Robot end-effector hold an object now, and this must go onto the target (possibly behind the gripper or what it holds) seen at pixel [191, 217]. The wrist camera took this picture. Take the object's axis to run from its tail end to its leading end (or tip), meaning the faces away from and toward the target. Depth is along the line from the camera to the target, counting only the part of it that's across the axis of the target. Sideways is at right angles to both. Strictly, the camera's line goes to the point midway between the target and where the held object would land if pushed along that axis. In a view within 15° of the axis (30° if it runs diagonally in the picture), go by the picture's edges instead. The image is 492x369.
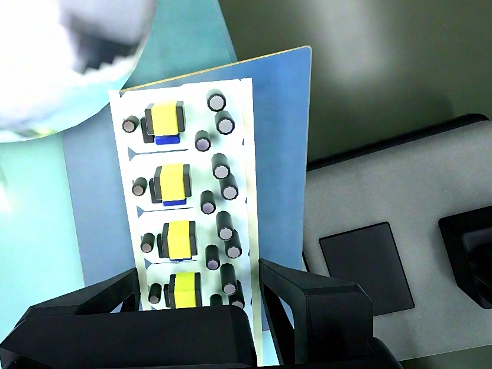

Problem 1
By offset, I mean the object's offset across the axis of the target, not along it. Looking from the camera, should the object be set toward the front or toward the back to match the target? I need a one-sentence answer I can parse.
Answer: It should be set toward the front.
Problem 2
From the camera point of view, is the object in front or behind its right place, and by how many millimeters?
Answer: Behind, 7 mm
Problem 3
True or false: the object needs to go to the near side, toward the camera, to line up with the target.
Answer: True
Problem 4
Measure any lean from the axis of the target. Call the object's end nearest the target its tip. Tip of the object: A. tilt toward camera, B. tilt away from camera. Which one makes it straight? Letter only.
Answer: B
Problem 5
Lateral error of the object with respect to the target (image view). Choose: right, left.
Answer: Right
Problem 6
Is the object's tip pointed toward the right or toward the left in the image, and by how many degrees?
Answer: Toward the left, 12°
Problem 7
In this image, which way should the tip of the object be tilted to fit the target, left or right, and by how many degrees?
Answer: Right, 12 degrees
